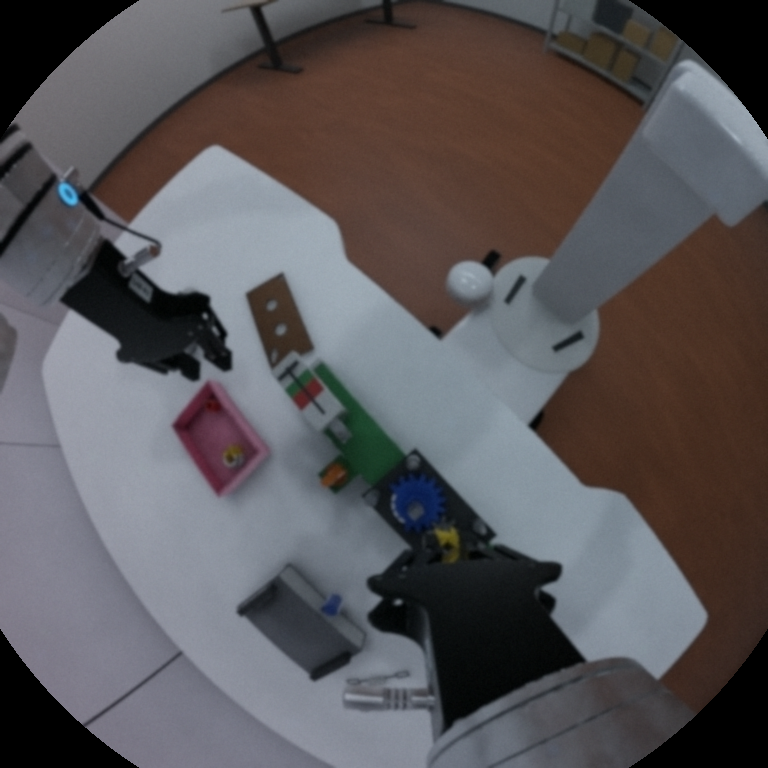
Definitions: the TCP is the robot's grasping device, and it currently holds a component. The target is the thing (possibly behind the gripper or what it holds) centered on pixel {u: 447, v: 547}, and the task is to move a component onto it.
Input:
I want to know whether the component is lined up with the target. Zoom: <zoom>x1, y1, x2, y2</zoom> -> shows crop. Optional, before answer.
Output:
<zoom>390, 490, 490, 590</zoom>
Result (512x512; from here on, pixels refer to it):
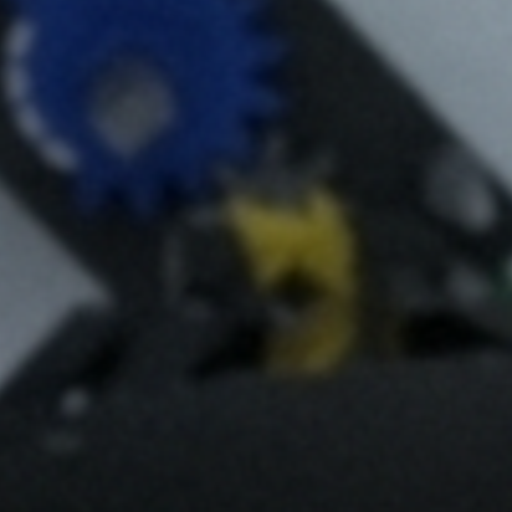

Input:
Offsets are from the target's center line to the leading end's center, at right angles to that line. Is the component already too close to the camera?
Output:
Yes

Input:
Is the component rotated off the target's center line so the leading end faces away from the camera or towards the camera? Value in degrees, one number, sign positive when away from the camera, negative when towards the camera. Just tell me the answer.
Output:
+10

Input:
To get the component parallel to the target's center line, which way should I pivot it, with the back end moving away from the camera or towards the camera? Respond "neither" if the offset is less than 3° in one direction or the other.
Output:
away
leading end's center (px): [281, 293]
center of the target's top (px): [293, 294]
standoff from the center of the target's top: 3.6 mm
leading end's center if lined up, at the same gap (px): [295, 303]
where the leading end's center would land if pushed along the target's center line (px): [278, 283]
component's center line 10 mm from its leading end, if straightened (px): [288, 320]
